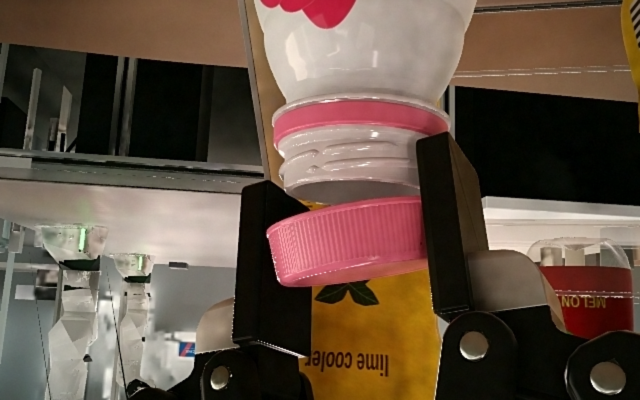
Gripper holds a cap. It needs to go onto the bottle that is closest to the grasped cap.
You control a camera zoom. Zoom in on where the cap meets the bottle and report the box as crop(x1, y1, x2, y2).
crop(210, 100, 480, 370)
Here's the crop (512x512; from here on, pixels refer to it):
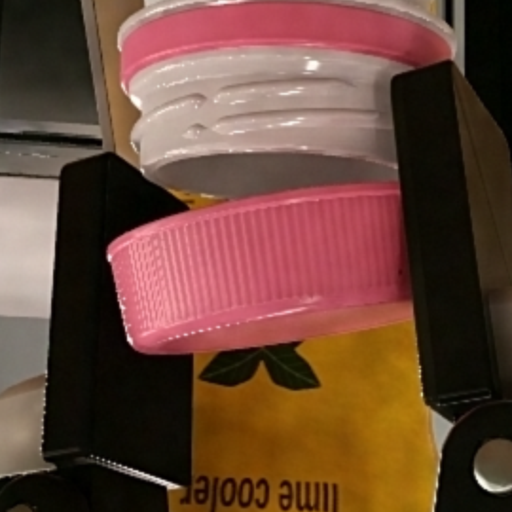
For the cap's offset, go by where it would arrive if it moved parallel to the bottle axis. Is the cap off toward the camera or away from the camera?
toward the camera
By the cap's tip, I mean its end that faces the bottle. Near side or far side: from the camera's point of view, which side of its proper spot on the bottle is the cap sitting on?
Near side
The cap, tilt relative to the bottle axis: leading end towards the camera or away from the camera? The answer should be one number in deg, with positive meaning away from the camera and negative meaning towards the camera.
+1
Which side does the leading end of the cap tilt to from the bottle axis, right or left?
Left
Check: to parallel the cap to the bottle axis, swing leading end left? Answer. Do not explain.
No
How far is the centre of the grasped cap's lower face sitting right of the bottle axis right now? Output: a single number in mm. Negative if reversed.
+0.3
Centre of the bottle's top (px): (281, 180)
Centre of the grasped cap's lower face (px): (282, 227)
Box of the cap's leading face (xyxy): [108, 180, 459, 263]
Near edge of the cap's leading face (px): (282, 190)
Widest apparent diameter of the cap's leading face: 356 px
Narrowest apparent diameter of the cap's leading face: 62 px
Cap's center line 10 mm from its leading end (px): (296, 312)
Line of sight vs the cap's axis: 80°
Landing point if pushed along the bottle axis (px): (283, 172)
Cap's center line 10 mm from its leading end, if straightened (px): (279, 313)
